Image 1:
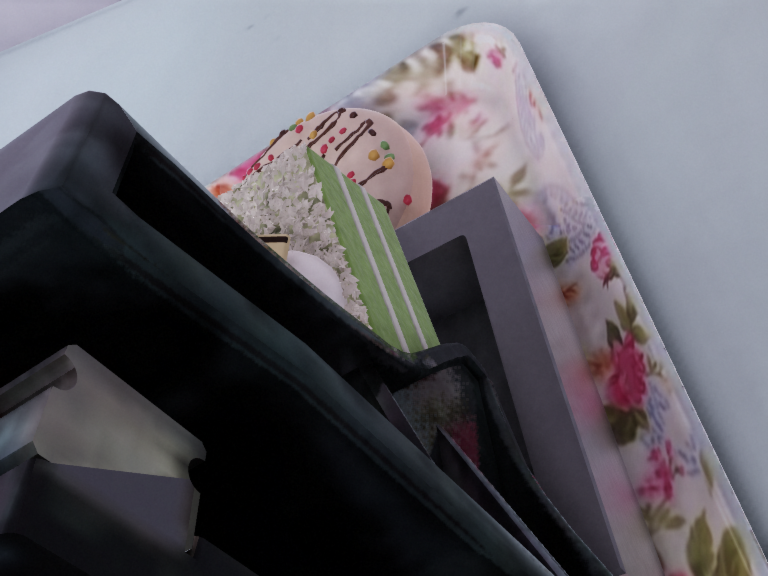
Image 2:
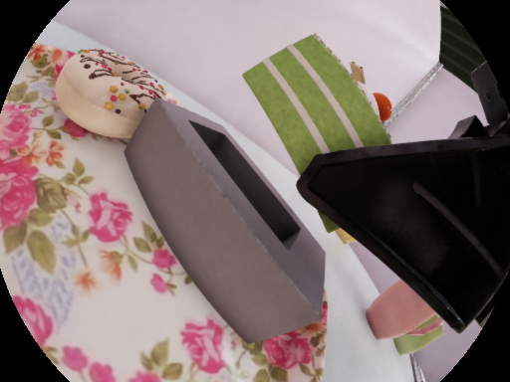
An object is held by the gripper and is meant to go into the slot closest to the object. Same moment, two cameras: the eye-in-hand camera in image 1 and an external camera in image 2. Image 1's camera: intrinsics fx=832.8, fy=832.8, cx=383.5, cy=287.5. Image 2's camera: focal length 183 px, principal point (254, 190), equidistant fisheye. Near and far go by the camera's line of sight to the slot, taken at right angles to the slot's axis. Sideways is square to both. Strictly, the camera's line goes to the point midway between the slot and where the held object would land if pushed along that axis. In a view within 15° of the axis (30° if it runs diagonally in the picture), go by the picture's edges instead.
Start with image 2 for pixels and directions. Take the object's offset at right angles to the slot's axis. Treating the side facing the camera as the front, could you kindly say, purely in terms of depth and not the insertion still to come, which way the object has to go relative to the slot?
Toward the back
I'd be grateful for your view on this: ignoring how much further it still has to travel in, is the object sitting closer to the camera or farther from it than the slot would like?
closer
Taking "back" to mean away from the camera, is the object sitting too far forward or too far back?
too far forward
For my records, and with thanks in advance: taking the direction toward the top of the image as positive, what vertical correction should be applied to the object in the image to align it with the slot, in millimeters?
+3.5 mm
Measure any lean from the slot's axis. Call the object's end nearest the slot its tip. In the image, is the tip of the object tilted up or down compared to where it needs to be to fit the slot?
up
